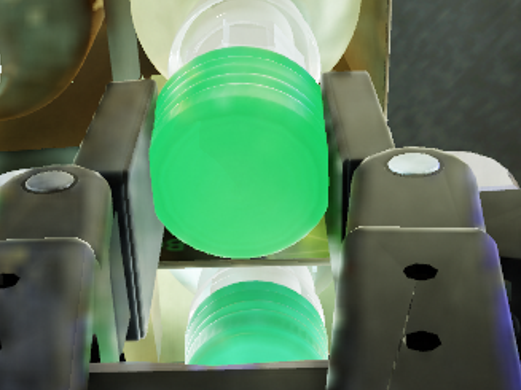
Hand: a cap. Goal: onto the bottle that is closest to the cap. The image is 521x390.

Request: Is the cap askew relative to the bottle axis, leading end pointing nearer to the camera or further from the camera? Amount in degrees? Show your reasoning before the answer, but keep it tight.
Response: If it were straight, the cap would be seen about 20° from end-on
It's seen about 28° from end-on
Its tail end leans 28 - 20 = 8° further from the camera, so its leading end points nearer to the camera
Final answer: 8° nearer
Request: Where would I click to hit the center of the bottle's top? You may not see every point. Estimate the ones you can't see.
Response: (243, 104)
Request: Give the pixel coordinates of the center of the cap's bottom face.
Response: (241, 121)
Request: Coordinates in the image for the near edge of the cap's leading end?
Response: (241, 41)
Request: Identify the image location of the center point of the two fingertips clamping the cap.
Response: (239, 137)
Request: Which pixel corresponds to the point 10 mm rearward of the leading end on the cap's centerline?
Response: (239, 155)
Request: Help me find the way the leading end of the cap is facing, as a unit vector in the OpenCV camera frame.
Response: [0.11, -0.52, 0.85]
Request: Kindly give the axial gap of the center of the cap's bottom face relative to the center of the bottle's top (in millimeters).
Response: 7.6
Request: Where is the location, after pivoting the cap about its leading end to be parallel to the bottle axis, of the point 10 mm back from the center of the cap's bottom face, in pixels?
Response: (240, 146)
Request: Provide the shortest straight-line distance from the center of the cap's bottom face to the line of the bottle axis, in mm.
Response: 0.3
